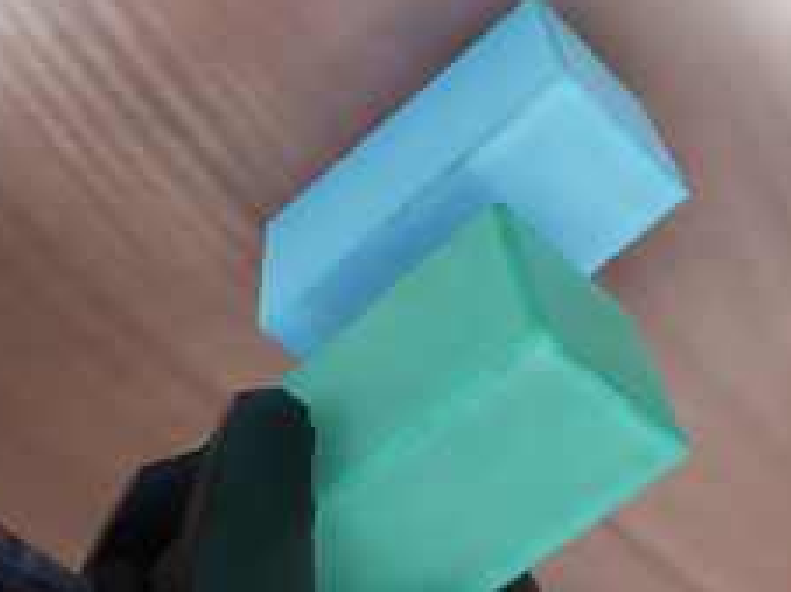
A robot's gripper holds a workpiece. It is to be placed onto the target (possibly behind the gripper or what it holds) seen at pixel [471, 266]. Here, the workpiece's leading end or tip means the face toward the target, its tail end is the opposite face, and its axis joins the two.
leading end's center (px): (403, 391)
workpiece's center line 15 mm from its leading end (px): (414, 465)
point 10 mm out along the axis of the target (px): (479, 308)
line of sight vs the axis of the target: 35.2°
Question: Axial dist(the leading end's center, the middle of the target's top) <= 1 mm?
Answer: no
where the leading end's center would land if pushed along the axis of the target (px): (399, 333)
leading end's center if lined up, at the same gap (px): (481, 322)
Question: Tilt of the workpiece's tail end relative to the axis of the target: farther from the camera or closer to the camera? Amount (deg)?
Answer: 0.8° closer
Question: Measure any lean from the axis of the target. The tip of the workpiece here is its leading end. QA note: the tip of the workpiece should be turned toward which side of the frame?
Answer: Right
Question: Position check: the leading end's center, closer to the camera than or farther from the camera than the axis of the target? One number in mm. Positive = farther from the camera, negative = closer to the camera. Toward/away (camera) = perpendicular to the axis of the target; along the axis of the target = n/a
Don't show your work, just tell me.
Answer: +10.4
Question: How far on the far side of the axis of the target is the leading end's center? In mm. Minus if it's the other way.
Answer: +10.4
